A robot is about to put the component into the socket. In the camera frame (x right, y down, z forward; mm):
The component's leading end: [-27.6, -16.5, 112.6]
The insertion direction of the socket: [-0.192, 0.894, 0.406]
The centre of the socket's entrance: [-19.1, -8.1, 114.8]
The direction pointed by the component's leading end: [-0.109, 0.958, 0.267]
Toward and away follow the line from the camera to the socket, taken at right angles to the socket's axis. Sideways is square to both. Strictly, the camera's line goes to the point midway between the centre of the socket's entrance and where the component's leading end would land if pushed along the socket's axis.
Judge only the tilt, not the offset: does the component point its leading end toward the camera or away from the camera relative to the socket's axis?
Toward

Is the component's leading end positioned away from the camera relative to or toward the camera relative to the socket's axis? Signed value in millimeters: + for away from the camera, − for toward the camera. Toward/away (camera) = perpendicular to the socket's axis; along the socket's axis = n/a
3

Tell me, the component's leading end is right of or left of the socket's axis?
Left

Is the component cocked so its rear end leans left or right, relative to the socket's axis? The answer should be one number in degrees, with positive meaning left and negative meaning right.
3
